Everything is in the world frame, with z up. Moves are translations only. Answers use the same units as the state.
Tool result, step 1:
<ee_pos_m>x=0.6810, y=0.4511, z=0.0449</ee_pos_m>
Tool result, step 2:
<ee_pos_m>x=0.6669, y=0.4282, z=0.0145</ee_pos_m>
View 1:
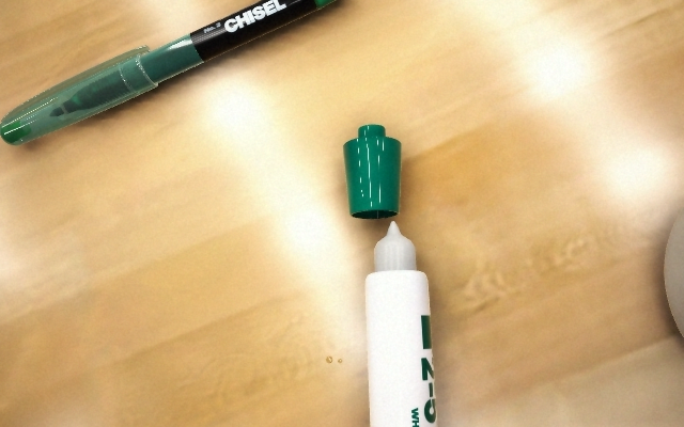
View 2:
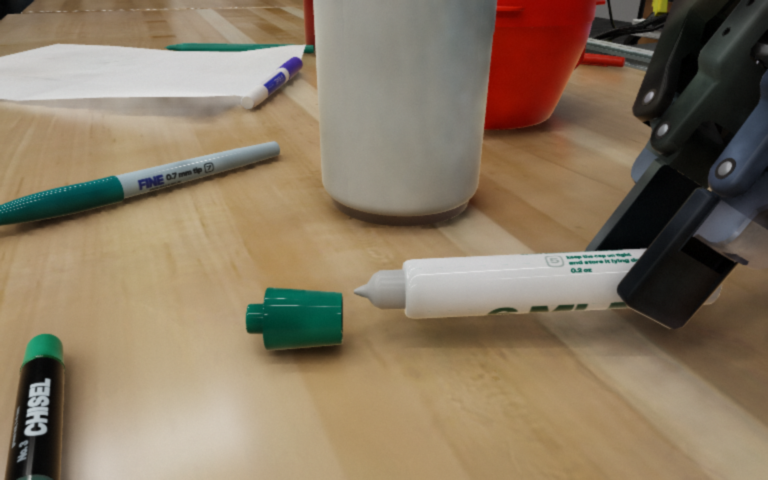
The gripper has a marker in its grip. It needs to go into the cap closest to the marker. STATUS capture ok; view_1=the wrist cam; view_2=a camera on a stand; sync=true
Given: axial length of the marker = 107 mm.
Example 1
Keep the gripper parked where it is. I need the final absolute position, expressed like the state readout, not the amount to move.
x=0.6669, y=0.4282, z=0.0145
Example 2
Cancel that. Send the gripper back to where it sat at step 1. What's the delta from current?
x=0.0141, y=0.0229, z=0.0304
